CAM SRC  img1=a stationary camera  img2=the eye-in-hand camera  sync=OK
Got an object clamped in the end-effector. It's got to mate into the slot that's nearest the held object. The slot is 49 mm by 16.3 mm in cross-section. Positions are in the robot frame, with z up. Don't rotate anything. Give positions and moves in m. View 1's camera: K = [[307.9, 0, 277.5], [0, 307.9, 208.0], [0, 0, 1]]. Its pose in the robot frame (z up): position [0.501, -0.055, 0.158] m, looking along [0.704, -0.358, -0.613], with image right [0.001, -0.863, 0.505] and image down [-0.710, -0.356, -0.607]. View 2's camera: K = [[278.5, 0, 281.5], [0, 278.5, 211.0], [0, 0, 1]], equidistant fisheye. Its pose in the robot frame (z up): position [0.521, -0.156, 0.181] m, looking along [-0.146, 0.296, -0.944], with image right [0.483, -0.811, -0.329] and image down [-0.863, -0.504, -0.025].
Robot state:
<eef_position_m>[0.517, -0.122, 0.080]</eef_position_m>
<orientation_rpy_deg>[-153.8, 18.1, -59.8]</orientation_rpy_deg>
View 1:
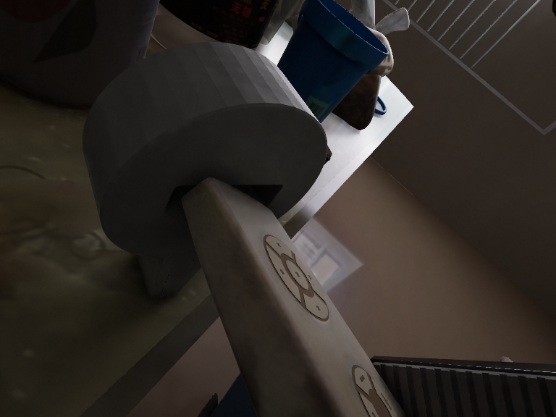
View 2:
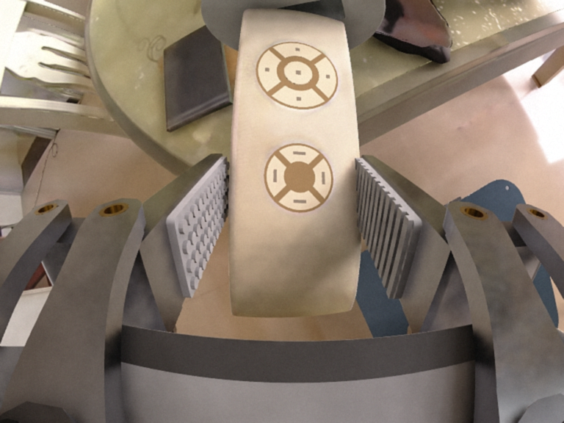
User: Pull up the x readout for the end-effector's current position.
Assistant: 0.517 m

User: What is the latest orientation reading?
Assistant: [-153.8, 18.1, -59.8]
